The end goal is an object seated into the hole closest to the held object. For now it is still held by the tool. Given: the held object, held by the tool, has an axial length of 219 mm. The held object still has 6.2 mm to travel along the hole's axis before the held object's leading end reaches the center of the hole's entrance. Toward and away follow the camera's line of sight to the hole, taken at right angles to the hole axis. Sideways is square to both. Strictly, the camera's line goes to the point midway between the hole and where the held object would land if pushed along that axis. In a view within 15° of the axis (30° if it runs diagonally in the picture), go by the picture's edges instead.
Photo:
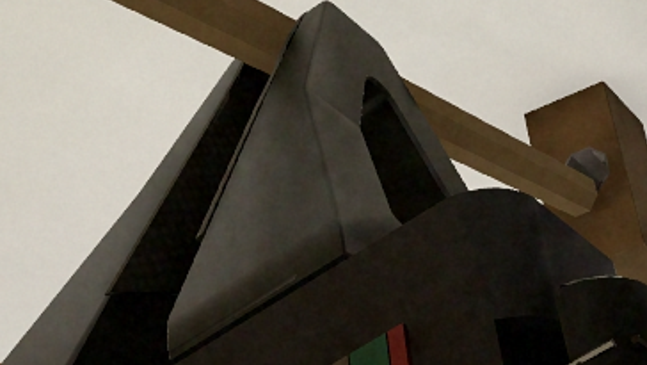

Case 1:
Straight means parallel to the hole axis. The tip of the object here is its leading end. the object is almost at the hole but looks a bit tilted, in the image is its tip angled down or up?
its tip is angled up.
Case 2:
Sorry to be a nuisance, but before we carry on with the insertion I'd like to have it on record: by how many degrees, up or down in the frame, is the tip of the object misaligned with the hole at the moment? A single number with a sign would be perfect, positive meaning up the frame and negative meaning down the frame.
+7°
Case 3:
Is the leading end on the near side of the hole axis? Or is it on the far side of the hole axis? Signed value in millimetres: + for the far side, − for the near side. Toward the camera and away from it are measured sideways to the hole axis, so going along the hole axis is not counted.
-6.4
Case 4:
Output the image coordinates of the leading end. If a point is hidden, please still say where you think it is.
[577, 195]
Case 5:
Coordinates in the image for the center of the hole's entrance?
[585, 172]
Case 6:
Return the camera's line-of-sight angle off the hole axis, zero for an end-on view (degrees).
33 degrees
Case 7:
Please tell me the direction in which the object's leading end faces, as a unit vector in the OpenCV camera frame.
[0.42, 0.30, 0.86]
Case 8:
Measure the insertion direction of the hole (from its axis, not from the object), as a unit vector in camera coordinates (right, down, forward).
[0.37, 0.41, 0.84]
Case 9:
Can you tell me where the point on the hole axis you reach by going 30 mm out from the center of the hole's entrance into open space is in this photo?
[522, 116]
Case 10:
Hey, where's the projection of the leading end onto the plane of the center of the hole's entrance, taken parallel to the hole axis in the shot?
[589, 205]
